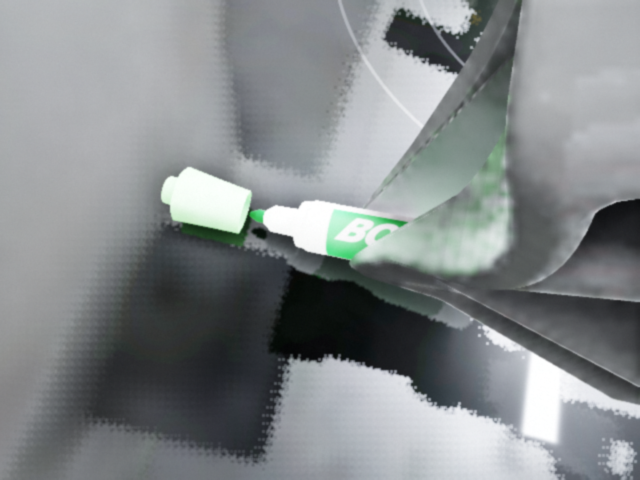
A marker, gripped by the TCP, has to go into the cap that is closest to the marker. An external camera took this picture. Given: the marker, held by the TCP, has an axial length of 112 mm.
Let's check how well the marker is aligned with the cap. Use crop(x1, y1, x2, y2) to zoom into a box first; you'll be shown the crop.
crop(190, 160, 310, 280)
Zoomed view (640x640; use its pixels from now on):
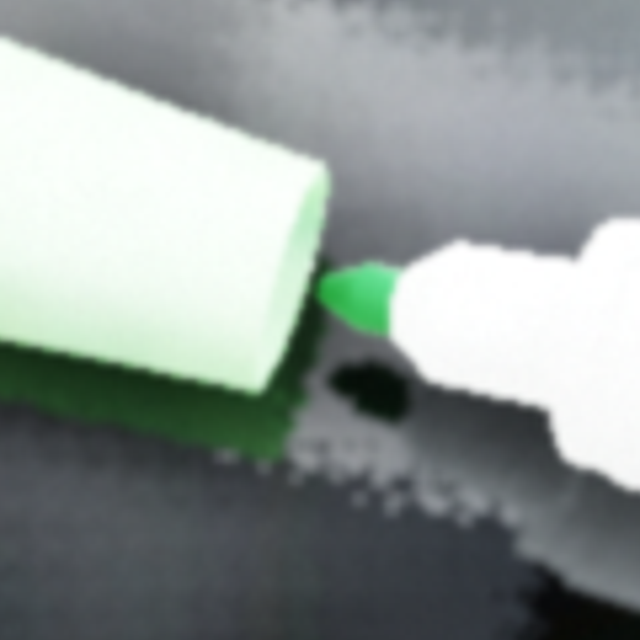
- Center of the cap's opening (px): x=291, y=279
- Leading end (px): x=322, y=288
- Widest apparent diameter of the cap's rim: 214 px
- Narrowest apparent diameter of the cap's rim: 30 px
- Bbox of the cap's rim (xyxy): [257, 175, 324, 381]
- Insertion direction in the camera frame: [-0.96, -0.28, -0.06]
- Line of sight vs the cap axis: 82 deg
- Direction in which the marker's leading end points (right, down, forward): [-0.95, -0.19, 0.24]
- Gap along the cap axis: 2.1 mm
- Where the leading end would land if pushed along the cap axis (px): x=290, y=279
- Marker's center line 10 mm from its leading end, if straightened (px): x=468, y=332

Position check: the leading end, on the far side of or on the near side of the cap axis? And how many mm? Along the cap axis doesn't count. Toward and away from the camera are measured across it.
Unclear from this view: probably between 7.0 mm to the near side and 3.0 mm to the far side. I'd look again from closer, or from another side.

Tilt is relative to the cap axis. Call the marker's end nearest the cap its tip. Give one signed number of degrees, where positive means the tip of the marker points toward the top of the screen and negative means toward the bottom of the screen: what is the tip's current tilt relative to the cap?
-5

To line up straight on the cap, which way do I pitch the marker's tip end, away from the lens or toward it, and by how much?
Toward the lens, 17°

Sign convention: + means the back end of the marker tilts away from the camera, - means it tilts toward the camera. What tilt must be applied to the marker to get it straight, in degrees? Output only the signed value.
+17
